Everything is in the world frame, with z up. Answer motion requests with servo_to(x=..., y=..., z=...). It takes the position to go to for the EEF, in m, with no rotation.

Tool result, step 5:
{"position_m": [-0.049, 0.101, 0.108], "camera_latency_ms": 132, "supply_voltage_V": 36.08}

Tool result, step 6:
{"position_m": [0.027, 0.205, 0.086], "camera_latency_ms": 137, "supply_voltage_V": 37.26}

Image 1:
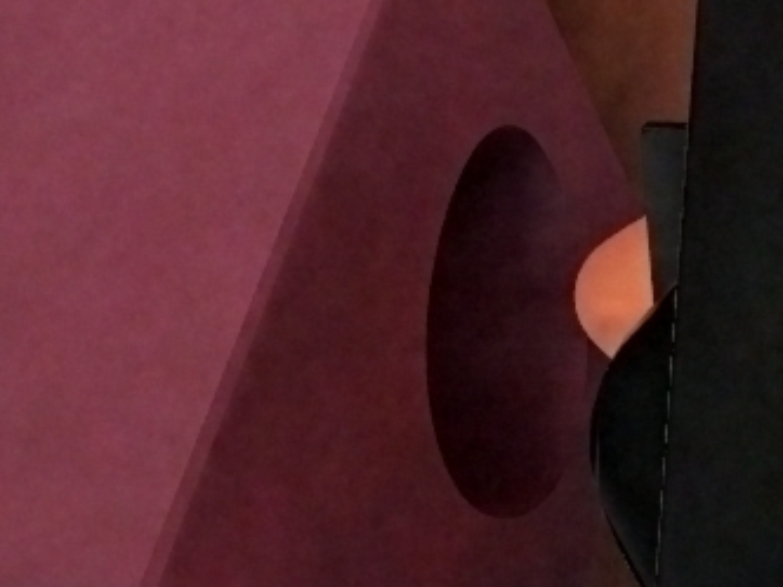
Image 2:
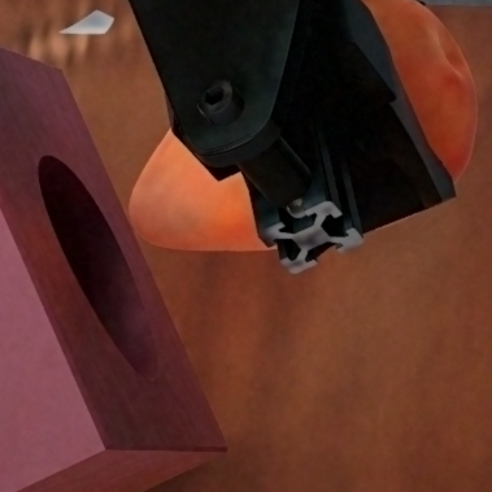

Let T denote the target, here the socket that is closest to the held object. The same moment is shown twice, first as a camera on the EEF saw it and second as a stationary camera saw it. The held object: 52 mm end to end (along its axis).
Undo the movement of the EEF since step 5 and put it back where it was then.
servo_to(x=-0.049, y=0.101, z=0.108)
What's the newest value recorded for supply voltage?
37.26 V
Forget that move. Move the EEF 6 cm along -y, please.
servo_to(x=0.027, y=0.145, z=0.086)
